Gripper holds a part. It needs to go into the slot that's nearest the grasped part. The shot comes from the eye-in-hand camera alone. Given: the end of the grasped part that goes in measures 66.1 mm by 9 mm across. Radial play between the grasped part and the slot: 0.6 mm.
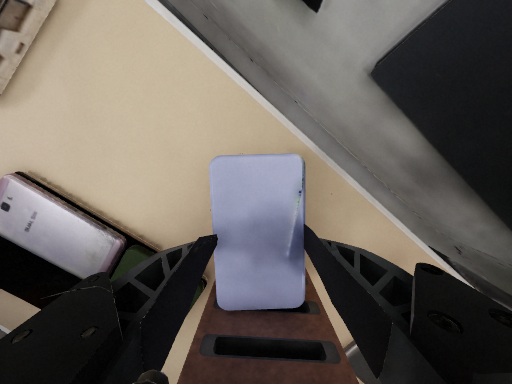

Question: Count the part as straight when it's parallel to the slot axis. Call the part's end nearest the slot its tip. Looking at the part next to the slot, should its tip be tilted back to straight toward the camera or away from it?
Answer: Its tip should be tilted back away from the camera.

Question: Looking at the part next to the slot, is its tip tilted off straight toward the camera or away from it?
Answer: Its tip is tilted off toward the camera.

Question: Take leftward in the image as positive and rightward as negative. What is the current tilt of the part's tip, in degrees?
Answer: -5°

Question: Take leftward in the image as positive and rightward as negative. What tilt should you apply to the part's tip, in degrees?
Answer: 5°

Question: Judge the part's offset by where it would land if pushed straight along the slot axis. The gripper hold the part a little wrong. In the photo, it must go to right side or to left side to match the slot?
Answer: Right side

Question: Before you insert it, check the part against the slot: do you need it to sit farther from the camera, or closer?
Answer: Farther
